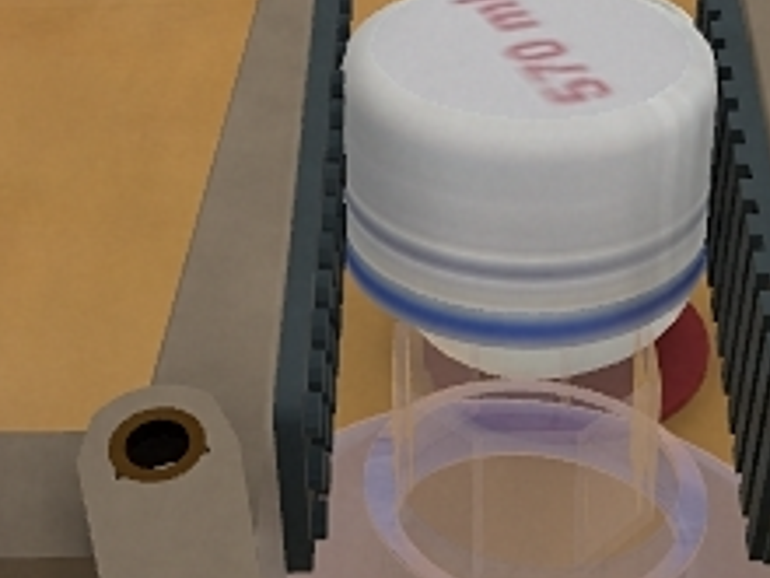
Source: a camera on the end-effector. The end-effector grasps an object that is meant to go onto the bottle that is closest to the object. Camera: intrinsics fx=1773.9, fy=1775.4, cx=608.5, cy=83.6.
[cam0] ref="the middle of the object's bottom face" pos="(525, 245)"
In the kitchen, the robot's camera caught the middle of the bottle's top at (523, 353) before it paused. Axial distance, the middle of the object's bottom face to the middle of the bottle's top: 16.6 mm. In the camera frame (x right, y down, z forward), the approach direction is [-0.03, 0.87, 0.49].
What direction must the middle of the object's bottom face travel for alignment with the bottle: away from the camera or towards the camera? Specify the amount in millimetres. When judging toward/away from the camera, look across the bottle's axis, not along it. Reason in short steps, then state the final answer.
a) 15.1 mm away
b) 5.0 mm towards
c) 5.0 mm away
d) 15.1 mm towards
Leading end at (525, 245), bottle at (523, 353)
Gap along the axis ≈ 16.6 mm
Pushed straight on, it lands at (524, 385)
Its miss has a component of 31.7 px towards the camera
Scale that way ≈ 6.39 px/mm
Offset = 31.7 / 6.39 = 5.0 mm
Answer: c

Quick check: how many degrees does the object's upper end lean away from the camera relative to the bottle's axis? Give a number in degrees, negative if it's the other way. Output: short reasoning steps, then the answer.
If it were straight, the object would be seen about 55° from end-on
It's seen about 58° from end-on
Its upper end leans 58 - 55 = 3° away from the camera, so its leading end points towards the camera
Answer: +3
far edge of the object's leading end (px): (526, 156)
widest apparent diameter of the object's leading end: 363 px
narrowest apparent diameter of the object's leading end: 195 px
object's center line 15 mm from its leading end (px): (529, 103)
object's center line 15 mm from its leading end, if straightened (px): (527, 106)
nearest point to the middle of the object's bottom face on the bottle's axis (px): (525, 215)
